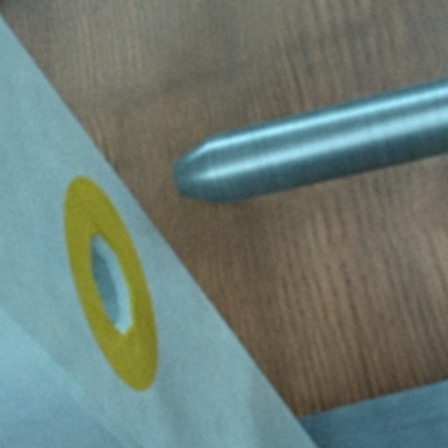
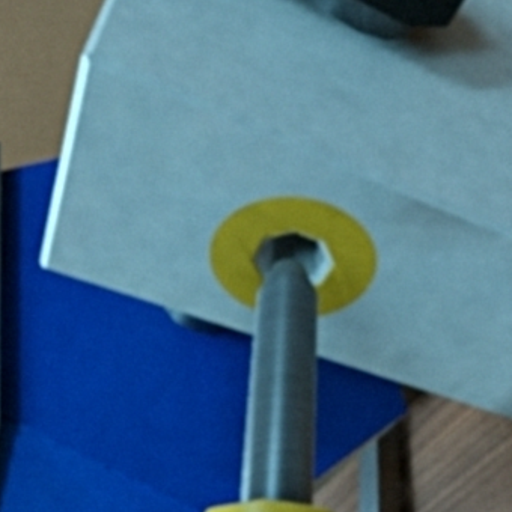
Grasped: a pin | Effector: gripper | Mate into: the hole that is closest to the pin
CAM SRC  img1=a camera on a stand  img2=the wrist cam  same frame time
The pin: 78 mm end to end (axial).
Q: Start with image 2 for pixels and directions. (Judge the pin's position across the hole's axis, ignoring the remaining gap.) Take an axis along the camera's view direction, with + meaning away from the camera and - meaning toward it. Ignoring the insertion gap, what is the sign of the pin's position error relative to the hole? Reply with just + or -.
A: -

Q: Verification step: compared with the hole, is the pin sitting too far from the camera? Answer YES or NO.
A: NO

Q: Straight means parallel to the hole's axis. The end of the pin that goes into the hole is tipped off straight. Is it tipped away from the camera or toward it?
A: toward
